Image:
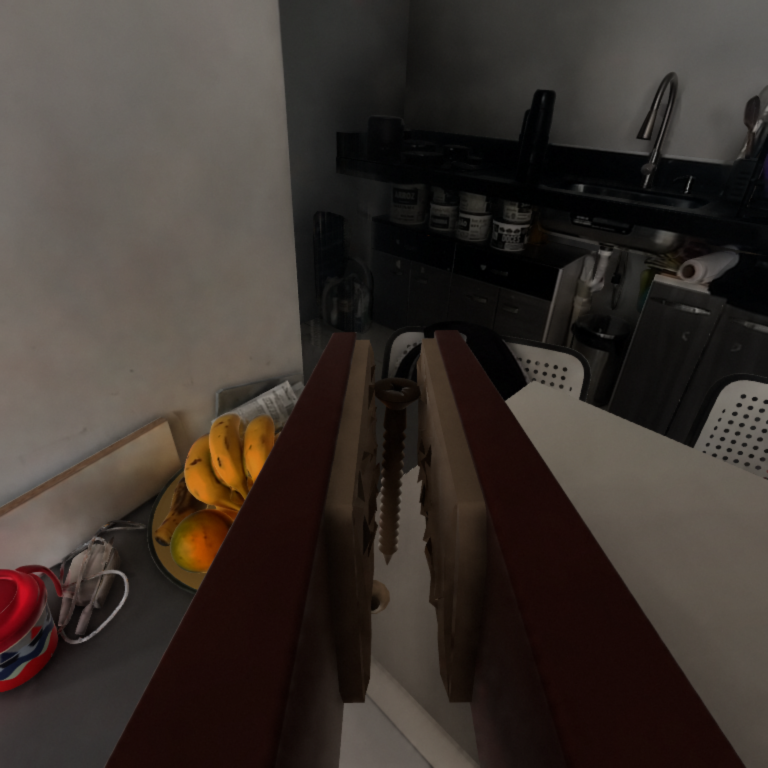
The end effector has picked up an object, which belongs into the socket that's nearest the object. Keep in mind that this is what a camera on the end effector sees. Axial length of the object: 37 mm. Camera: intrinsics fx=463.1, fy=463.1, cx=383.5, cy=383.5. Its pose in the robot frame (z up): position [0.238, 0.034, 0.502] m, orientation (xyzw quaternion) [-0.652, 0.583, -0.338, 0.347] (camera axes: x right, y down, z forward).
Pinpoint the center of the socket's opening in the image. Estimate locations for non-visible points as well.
(371, 596)
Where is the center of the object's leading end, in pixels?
(387, 565)
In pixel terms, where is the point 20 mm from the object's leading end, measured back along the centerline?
(392, 478)
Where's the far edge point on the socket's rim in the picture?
(372, 582)
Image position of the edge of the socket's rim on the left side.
(355, 595)
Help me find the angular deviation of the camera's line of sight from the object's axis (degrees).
42
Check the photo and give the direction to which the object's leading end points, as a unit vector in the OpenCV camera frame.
[-0.04, 0.89, 0.46]
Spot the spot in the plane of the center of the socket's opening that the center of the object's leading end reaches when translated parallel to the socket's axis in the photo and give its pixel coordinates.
(384, 613)
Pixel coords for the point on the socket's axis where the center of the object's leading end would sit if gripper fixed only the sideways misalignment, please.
(373, 548)
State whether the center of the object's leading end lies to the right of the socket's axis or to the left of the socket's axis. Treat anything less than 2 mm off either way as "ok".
Right
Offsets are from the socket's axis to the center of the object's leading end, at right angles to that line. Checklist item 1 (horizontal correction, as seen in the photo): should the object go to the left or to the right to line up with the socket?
Left
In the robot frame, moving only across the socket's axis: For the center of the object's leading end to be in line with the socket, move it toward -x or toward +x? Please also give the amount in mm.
3.4 mm +x
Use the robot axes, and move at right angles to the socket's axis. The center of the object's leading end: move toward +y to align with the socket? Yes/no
Yes
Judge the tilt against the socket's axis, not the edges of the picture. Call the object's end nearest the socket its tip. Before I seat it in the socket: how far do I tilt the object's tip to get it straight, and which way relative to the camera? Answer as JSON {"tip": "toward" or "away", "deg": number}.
{"tip": "away", "deg": 5}
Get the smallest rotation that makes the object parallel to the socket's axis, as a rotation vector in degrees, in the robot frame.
[0, -5, 0]
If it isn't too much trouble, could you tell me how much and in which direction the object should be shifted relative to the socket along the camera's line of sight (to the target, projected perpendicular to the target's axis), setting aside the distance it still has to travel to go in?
3.6 mm away from the camera
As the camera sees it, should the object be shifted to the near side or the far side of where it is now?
the far side
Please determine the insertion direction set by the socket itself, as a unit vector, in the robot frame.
[0.00, 0.00, -1.00]
